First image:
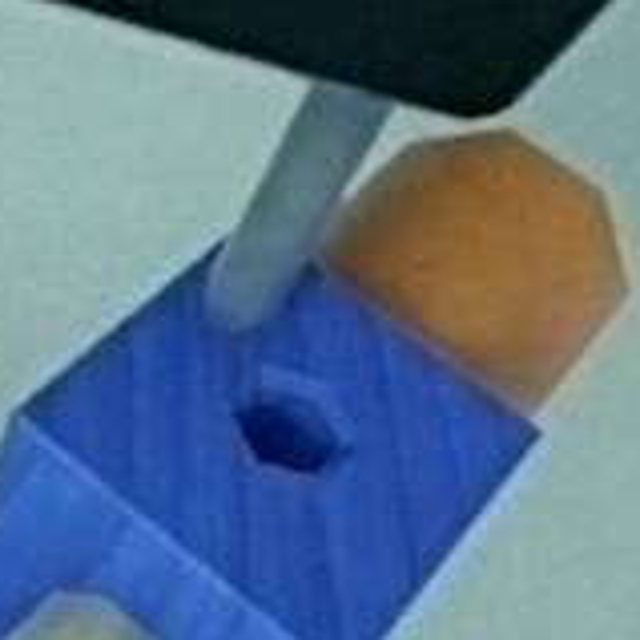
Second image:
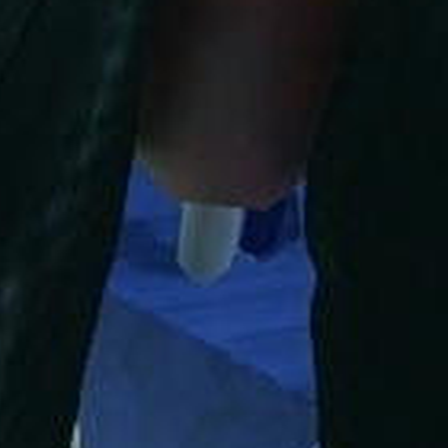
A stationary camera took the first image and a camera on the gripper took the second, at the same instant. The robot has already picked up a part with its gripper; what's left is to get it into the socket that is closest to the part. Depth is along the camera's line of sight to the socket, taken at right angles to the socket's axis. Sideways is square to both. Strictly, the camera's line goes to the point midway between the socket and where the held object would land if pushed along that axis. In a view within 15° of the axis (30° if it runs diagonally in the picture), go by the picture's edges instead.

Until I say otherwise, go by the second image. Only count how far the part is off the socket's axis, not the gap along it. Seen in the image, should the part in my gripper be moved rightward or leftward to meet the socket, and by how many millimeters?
Rightward, 3.4 mm
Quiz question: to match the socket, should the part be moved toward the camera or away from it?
Away from it
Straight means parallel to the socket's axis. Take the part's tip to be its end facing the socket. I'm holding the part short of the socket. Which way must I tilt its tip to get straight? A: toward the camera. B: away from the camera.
B
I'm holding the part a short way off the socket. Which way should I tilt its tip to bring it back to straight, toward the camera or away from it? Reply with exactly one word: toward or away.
away
